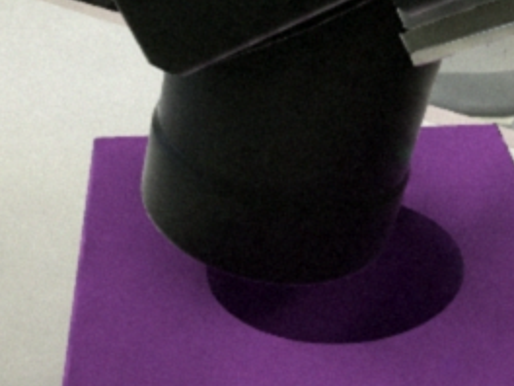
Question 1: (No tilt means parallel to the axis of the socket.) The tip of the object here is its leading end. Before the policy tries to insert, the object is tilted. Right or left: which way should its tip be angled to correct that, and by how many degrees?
Right, 13 degrees
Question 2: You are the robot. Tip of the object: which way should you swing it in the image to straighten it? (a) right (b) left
a
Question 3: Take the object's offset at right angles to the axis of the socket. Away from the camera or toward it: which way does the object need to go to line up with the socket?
toward
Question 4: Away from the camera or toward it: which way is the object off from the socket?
away
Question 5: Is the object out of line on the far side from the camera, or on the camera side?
On the far side from the camera, 6 mm.
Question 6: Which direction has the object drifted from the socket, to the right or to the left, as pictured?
It has drifted to the left.
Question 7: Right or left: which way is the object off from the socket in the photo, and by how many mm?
Left, 9 mm
